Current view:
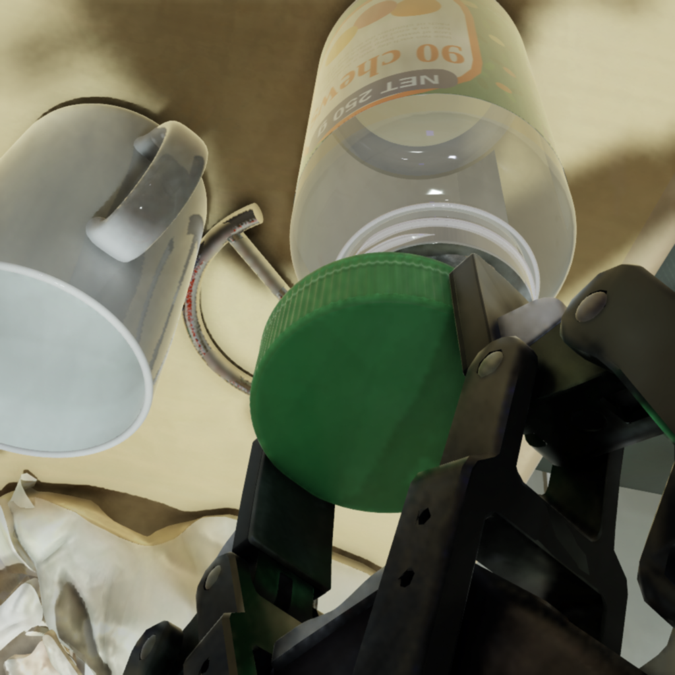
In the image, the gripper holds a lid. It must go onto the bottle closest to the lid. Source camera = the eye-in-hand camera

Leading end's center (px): (386, 365)
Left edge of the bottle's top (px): (336, 326)
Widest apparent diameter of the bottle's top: 199 px
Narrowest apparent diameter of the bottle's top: 151 px
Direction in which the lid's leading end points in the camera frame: [0.05, -0.54, 0.84]
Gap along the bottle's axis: 17.2 mm
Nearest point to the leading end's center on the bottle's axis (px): (437, 371)
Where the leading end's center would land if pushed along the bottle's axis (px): (386, 317)
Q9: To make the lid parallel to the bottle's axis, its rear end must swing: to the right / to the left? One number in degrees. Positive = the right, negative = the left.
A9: -1
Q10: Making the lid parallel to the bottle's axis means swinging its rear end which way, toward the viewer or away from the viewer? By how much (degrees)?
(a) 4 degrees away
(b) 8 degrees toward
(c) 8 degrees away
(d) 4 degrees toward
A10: c
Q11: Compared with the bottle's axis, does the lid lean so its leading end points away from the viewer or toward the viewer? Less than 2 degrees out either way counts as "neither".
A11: Away
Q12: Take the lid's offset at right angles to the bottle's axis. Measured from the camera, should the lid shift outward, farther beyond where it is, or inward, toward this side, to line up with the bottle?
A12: Outward
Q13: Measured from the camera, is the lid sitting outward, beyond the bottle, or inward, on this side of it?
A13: Inward
